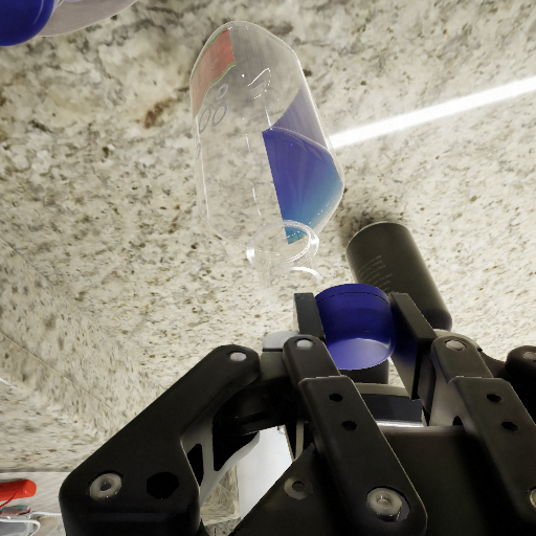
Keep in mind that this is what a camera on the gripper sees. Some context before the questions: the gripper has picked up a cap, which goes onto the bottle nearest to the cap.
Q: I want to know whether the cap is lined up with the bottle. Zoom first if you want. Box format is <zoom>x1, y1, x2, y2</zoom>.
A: <zoom>190, 180, 450, 440</zoom>
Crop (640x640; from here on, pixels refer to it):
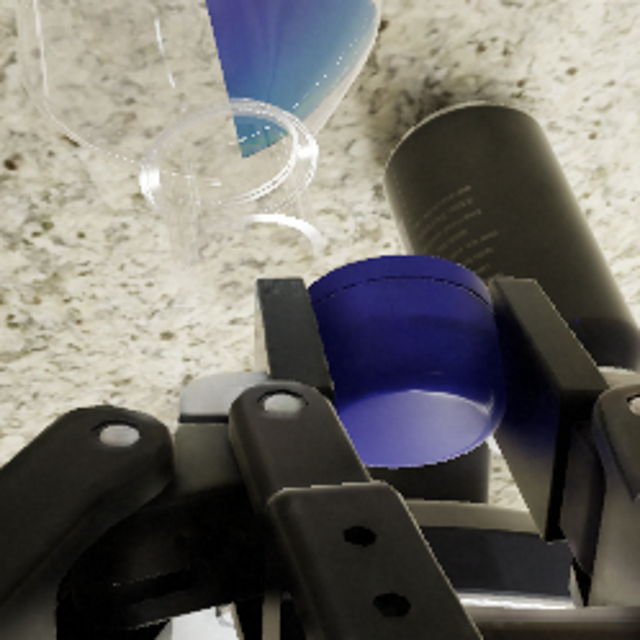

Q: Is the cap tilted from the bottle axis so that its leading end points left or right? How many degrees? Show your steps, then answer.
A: Leading end at (390, 312)
10 mm back along its center line: (398, 369)
If it were straight, that would be at (408, 368)
The difference has a component of 10.0 px left
At about 6.88 px/mm, that's 10.0 / 6.88 = 1.5 mm
Its back end leans asin(1.5 / 10) = 9° that way, so its leading end points right
Answer: 9° right

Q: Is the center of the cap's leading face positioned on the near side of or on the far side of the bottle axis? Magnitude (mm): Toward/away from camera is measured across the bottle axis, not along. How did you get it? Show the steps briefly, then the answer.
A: Leading end at (390, 312), bottle at (250, 263)
Gap along the axis ≈ 17.6 mm
Pushed straight on, it lands at (362, 223)
Its miss has a component of 9.9 px to the near side
Scale that way ≈ 3.64 px/mm
Offset = 9.9 / 3.64 = 2.7 mm
Answer: 2.7 mm to the near side
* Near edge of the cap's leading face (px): (380, 254)
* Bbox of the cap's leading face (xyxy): [293, 252, 490, 363]
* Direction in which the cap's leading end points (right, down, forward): [0.00, -0.78, 0.63]
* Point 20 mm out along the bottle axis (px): (273, 365)
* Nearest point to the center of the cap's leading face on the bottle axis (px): (270, 352)
